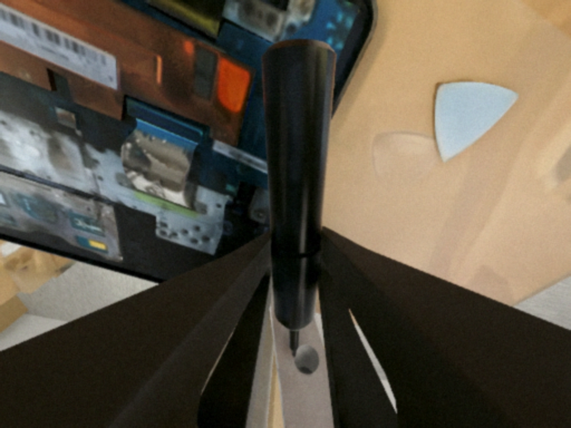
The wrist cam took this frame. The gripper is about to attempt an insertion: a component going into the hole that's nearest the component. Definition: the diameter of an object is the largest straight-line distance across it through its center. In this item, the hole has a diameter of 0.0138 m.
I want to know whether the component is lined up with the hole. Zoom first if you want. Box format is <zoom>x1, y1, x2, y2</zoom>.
<zoom>210, 280, 330, 400</zoom>
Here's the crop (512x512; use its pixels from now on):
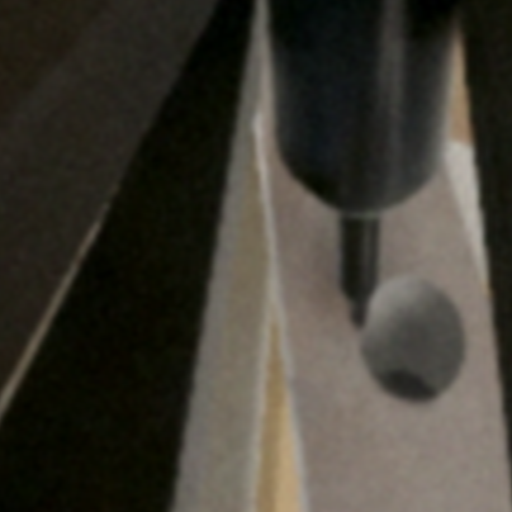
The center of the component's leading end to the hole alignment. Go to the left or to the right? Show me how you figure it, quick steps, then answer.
Leading end at [358, 327], hole at [411, 335]
Gap along the axis ≈ 2.0 mm
Pushed straight in, it lands at [357, 333]
Its miss has a component of 54.1 px to the left
Scale that way ≈ 7.89 px/mm
Offset = 54.1 / 7.89 = 6.9 mm
Final answer: Right
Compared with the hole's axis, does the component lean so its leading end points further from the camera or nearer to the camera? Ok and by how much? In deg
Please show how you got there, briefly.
If it were straight, the component would be seen about 21° from end-on
It's seen about 27° from end-on
Its rear end leans 27 - 21 = 6° further from the camera, so its leading end points nearer to the camera
Final answer: 6° nearer
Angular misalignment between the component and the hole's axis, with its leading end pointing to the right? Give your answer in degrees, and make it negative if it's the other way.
+1
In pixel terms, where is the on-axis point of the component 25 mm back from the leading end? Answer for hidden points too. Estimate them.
[360, 201]
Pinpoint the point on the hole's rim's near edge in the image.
[408, 401]
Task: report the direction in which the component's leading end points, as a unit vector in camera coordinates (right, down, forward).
[0.01, 0.90, 0.44]
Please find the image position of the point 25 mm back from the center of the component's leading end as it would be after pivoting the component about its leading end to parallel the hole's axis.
[361, 227]
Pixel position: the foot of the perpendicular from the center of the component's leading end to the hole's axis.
[412, 328]
